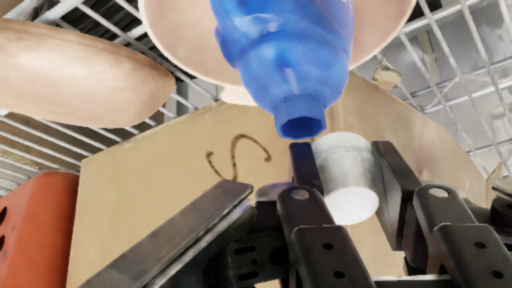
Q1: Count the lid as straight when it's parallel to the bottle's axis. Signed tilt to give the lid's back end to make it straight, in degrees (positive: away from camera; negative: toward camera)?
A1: +18°
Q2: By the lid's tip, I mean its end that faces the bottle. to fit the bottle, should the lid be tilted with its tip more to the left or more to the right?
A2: right
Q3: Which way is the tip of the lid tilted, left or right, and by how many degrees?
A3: Left, 2 degrees
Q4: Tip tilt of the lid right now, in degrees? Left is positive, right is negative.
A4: +2°
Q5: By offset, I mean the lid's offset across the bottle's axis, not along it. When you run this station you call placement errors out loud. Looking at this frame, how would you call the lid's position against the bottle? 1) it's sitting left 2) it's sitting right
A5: 2
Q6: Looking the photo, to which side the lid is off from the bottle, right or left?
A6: Right
